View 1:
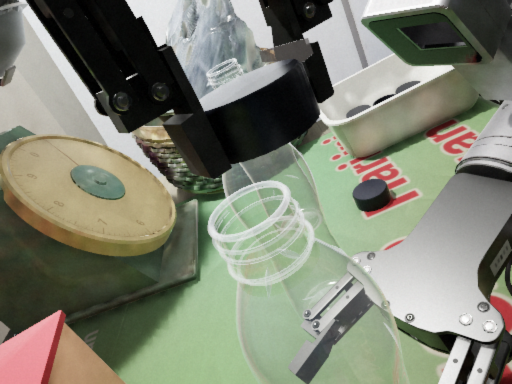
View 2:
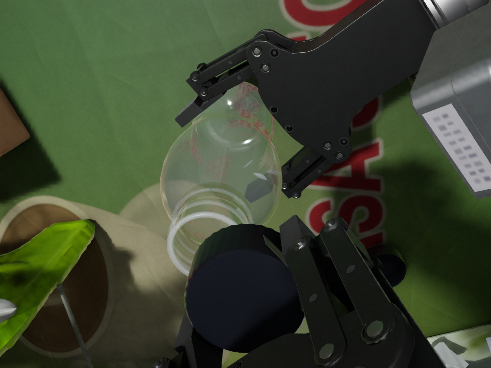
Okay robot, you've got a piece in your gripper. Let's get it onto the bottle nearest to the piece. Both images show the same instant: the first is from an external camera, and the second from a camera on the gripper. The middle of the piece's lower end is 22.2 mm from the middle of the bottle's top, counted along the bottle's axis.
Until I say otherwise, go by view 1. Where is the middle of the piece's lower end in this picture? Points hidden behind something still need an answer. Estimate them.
(264, 133)

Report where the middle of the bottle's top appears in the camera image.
(246, 207)

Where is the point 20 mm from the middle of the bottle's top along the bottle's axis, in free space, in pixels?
(221, 162)

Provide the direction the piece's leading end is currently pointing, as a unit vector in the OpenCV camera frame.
[0.40, 0.83, 0.39]

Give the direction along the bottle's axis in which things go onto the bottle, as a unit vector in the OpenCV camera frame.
[0.43, 0.78, 0.46]

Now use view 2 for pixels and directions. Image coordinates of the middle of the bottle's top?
(207, 249)

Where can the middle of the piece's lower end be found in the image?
(247, 274)

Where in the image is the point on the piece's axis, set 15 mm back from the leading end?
(246, 299)

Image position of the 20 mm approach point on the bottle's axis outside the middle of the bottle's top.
(200, 279)

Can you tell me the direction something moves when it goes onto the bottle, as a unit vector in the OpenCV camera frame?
[0.04, -0.41, 0.91]

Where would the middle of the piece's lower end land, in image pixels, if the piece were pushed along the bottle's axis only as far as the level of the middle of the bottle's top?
(249, 241)

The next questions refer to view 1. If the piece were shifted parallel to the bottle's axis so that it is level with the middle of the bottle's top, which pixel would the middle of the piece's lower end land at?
(289, 185)

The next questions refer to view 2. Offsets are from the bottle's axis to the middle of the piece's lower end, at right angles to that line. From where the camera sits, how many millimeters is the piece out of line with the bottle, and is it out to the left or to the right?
16.4 mm, to the right

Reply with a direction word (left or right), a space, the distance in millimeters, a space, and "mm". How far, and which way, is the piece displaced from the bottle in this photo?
right 16.4 mm

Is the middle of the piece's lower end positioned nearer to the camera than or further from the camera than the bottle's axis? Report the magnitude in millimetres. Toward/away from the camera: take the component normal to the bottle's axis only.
Nearer, 6.6 mm

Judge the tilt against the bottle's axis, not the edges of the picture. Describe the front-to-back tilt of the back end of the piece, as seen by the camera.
Leaning toward the camera

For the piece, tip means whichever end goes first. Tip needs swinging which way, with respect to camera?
Toward the camera.

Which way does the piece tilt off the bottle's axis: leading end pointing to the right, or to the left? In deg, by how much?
Left, 1°

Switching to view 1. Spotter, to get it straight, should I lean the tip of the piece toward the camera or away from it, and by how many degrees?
Away from the camera, 4°
